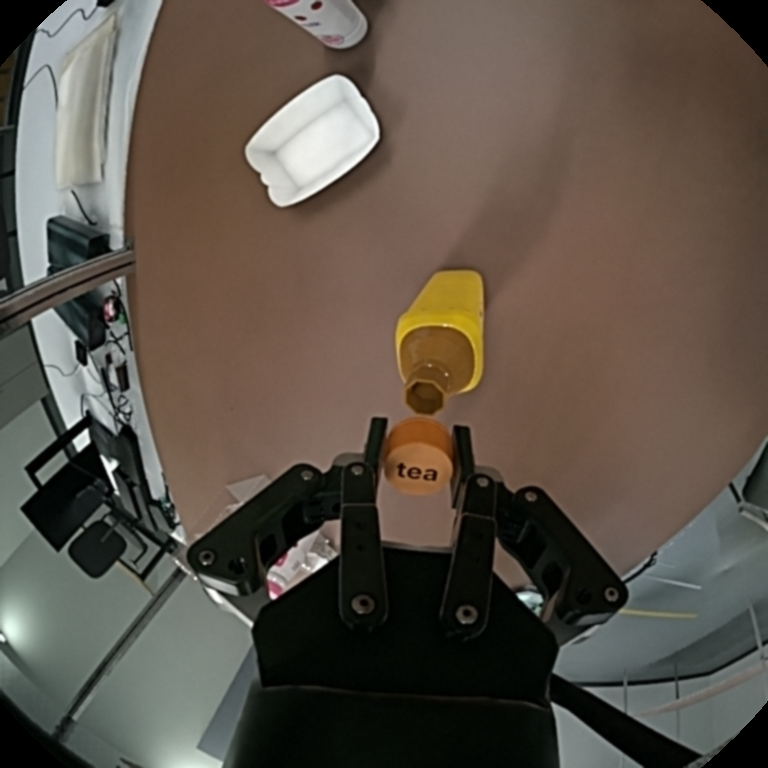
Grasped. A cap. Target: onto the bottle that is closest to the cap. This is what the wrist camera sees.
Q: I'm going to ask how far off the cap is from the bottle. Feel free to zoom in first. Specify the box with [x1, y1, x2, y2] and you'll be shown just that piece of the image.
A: [340, 340, 490, 490]
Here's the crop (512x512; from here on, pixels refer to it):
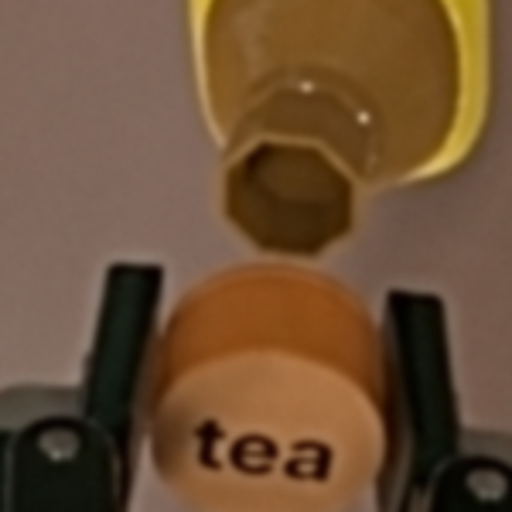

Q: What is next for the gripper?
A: Swing the cap's back end 8.6 degrees left and 4.9 degrees away from the camera, pivoting on its leading end. Move the cap 5 mm left and 1 mm toward the camera. Then slide it straight on.
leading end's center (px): [271, 350]
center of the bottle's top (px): [288, 199]
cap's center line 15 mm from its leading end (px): [267, 419]
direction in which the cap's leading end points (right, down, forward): [0.11, -0.46, 0.88]
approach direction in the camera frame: [0.28, -0.49, 0.83]
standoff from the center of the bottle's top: 36 mm
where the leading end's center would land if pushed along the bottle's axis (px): [312, 214]
